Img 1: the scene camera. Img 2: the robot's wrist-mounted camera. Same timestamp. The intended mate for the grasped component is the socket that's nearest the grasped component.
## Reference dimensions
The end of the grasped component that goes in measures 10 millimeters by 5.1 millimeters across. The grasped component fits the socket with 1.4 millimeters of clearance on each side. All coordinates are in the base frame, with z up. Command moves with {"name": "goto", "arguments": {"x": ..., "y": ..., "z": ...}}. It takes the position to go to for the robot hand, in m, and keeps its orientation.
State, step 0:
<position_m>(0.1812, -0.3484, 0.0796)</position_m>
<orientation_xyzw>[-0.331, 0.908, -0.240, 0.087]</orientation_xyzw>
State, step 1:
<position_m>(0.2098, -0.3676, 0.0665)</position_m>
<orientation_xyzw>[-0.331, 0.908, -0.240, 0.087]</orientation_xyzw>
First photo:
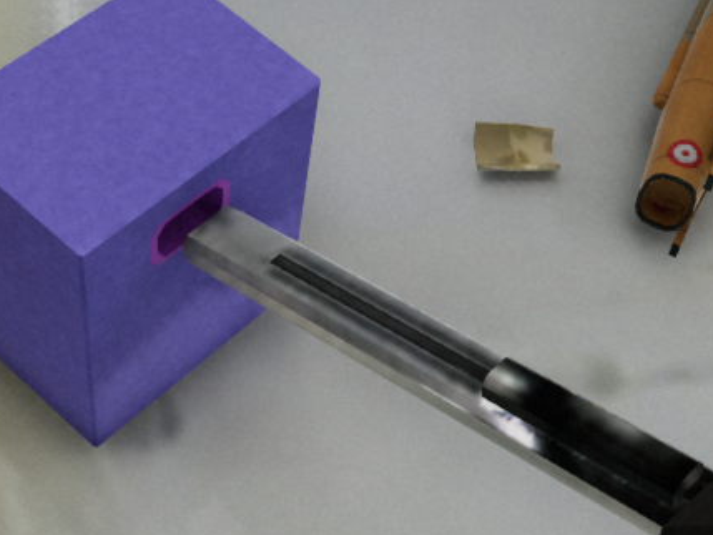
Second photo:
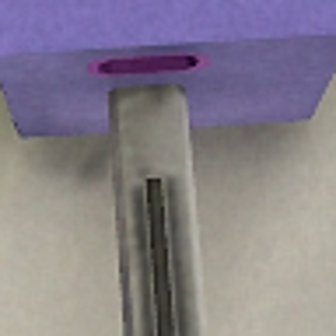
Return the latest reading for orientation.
[-0.331, 0.908, -0.240, 0.087]
